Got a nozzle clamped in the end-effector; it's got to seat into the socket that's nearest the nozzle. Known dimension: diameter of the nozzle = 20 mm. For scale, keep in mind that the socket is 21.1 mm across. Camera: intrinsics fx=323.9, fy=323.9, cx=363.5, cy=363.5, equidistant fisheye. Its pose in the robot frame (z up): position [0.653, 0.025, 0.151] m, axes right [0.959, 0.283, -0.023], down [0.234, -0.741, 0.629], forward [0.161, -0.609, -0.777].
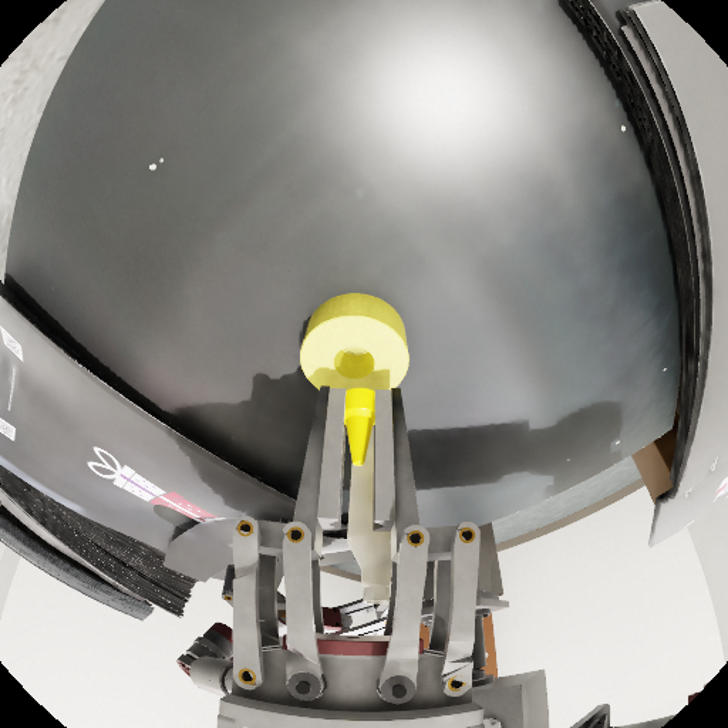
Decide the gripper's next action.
Swing the nozzle's back end 14° to the near side, pivoting on its leading end. Move the nozzle 4.1 mm left and 7.9 mm to the near side. Then slide it straight in.
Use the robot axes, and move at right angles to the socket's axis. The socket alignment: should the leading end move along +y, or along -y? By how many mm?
+y, 6.8 mm
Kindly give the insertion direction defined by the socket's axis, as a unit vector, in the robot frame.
[0.00, 0.00, -1.00]
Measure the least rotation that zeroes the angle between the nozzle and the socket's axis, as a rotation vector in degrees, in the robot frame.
[-14, -4, 0]
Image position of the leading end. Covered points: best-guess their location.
(360, 397)
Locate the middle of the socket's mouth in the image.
(354, 363)
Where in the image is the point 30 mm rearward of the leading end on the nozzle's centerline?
(358, 455)
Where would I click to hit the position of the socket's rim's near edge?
(354, 346)
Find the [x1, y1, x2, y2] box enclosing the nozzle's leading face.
[339, 386, 380, 407]
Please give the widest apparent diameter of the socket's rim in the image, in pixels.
41 px
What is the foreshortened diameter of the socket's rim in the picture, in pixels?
32 px
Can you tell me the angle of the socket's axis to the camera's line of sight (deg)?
39°
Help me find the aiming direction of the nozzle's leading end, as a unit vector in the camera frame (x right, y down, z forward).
[0.02, -0.80, 0.60]
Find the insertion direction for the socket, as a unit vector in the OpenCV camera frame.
[0.02, -0.63, 0.78]
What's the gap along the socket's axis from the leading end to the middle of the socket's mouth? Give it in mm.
16.6 mm
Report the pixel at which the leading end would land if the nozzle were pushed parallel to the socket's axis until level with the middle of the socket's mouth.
(361, 375)
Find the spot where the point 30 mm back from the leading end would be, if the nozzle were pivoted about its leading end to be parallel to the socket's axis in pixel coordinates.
(358, 447)
